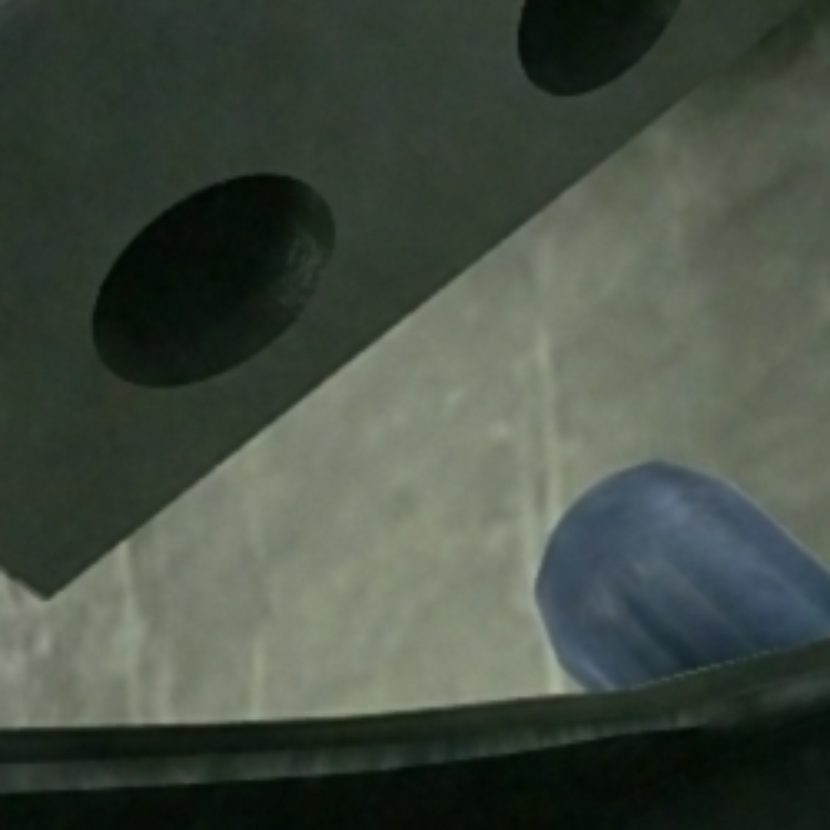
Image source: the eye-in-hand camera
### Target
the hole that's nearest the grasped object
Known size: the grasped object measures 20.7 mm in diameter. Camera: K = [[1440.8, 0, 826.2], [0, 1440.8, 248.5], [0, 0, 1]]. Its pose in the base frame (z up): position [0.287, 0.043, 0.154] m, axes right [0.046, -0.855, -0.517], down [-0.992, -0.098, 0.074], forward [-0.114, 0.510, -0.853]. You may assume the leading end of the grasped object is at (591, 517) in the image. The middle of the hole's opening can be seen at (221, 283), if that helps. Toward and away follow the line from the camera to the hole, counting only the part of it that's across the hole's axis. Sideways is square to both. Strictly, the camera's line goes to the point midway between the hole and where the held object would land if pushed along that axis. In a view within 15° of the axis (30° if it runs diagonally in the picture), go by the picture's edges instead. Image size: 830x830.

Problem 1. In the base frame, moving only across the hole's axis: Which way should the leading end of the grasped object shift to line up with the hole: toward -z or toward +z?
+z

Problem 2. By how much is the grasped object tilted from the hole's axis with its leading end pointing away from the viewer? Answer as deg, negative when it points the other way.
-0.6

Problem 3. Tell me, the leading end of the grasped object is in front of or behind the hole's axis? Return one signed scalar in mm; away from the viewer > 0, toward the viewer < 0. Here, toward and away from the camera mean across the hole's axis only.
13.0

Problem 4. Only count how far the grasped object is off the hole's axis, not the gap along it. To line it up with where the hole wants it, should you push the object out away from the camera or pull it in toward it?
Pull in

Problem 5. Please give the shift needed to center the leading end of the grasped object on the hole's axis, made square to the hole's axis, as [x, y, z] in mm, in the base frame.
[1.8, -1.0, 15.1]

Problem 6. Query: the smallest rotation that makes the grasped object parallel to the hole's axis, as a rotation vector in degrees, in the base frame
[-1, 0, 0]

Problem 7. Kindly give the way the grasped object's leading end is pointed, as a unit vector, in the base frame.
[0.49, 0.87, 0.01]

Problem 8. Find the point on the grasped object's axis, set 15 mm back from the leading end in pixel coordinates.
(712, 634)

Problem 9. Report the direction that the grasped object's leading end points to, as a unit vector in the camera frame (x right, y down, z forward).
[-0.73, -0.57, 0.38]

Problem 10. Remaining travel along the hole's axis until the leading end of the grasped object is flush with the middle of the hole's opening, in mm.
34.7 mm

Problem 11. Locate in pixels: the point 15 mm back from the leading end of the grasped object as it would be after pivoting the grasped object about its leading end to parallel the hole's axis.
(711, 634)

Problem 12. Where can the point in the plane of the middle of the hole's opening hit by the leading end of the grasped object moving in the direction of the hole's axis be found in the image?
(351, 286)
